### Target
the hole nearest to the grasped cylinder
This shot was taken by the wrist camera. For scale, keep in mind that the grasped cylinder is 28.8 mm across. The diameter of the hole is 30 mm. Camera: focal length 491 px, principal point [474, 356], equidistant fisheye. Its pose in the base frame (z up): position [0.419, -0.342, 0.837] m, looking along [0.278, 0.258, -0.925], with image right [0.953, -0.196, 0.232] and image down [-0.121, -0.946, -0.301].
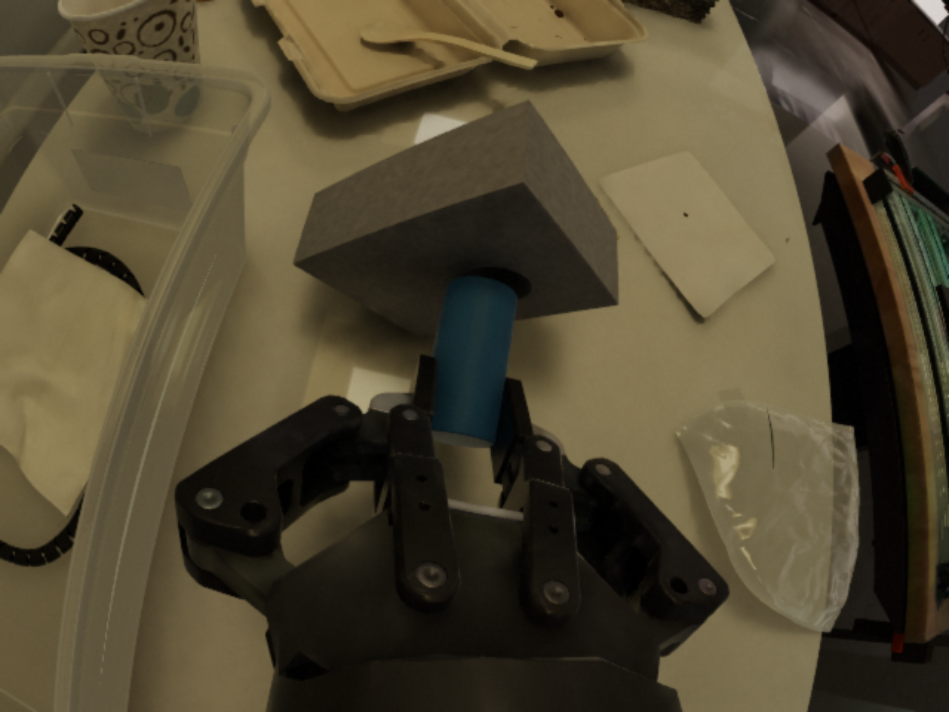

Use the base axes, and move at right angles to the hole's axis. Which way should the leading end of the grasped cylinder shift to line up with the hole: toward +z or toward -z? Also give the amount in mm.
3.1 mm -z

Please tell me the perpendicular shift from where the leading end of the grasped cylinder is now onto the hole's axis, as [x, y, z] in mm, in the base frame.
[5.6, -1.8, -3.1]

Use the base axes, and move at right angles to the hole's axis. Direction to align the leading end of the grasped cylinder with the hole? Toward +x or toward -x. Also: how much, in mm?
5.6 mm +x

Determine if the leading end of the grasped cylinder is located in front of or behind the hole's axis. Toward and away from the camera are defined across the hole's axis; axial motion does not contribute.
in front

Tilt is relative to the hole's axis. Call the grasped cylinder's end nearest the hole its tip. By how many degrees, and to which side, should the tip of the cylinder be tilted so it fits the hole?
3° to the left

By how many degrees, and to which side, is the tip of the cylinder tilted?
3° to the right

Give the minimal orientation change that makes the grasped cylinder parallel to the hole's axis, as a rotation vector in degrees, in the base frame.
[-1, 0, 3]

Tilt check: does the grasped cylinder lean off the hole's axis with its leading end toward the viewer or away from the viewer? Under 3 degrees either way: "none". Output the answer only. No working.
none

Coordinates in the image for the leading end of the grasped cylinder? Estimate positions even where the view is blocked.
[481, 293]

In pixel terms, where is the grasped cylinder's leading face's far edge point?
[480, 308]

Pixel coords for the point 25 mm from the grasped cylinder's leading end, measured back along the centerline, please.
[471, 351]

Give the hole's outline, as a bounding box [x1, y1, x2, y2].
[459, 267, 531, 301]

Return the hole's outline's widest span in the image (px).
73

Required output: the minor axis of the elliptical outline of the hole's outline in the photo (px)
34

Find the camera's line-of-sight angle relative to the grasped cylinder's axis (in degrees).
64

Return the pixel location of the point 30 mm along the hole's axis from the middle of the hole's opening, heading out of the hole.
[488, 353]

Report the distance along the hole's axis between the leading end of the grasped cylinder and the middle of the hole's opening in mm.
6.5 mm

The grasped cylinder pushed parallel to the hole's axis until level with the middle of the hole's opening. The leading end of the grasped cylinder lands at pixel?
[483, 279]

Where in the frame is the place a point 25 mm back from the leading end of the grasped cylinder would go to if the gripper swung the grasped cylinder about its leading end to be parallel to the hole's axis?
[475, 352]
